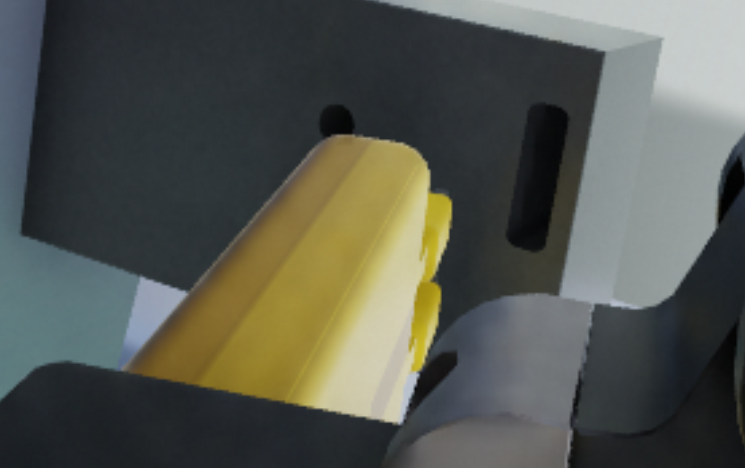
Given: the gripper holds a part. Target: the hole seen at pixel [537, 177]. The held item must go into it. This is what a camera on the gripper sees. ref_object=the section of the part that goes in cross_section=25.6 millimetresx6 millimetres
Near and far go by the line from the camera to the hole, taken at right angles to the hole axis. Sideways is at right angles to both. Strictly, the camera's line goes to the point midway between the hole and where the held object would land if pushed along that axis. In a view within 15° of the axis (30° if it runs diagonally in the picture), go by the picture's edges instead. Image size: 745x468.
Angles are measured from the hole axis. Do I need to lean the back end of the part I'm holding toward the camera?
No.
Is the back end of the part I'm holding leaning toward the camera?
Yes.
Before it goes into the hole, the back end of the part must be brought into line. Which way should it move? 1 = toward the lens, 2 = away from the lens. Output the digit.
2
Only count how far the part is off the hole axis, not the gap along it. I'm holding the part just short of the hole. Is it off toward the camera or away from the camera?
It's off away from the camera.
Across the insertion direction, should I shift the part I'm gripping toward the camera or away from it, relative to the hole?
I should shift it toward the camera.
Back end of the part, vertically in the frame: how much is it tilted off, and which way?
13°, down
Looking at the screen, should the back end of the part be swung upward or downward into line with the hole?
upward
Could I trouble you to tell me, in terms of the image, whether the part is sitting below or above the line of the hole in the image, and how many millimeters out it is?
Below, 3 mm
